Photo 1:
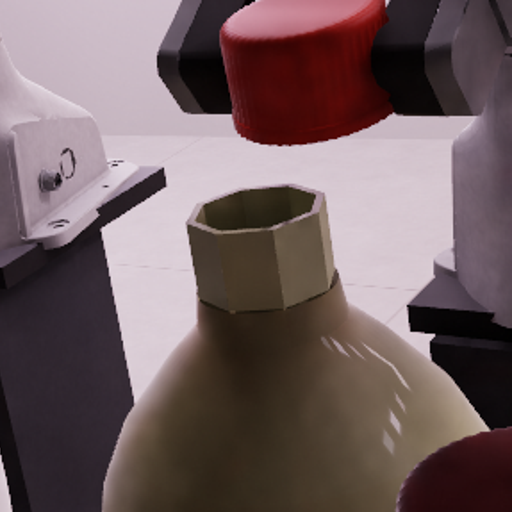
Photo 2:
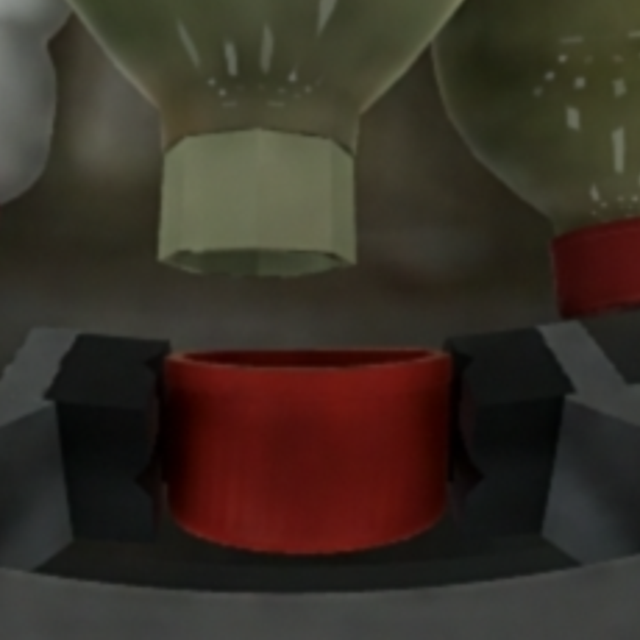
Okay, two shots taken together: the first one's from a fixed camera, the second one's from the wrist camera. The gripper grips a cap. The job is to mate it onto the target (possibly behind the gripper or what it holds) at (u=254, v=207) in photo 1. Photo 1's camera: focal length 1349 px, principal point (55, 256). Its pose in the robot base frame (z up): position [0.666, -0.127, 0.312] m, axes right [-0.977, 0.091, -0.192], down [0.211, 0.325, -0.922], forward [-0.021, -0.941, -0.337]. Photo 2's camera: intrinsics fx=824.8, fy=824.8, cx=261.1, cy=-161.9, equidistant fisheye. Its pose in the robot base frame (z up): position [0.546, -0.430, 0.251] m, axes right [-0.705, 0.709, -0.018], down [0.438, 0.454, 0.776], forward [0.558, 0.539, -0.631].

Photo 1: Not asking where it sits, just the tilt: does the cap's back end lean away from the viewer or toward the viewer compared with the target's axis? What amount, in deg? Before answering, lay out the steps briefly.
If it were straight, the cap would be seen about 75° from end-on
It's seen about 68° from end-on
Its back end leans 75 - 68 = 7° toward the viewer, so its leading end points away from the viewer
Final answer: Toward, 7 degrees
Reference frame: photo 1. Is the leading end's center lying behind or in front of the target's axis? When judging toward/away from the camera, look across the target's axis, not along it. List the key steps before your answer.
Photo 1: leading end at (318, 109), target at (254, 207)
Photo 2: leading end at (308, 357), target at (255, 264)
Let g be the gap along the axis, d the offset away from photo 1's camera, and s the offset to the right in photo 1
s ≈ 13.7 mm
In photo 1 it looks 15.8 mm out along the axis: 0.94 g + 0.33 d - 0.01 s = 15.8
In photo 2 it looks 5.8 mm across the axis (right is positive): -0.55 d + 0.83 s = 5.8
Solving: g = 13.4 mm, d = 10.1 mm
Final answer: Behind
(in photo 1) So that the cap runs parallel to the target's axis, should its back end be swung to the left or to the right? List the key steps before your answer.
Leading end at (318, 109)
10 mm back along its center line: (308, 57)
If it were straight, that would be at (311, 55)
The difference has a component of 3.5 px to the left
At about 5.73 px/mm, that's 3.5 / 5.73 = 0.6 mm
Its back end leans asin(0.6 / 10) = 3° that way, so its leading end points to the right
Final answer: Right
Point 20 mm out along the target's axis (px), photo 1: (238, 100)
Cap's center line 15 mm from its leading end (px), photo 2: (307, 486)
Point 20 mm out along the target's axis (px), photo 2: (252, 413)
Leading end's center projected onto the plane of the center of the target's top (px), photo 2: (308, 242)
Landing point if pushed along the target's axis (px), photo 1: (328, 178)
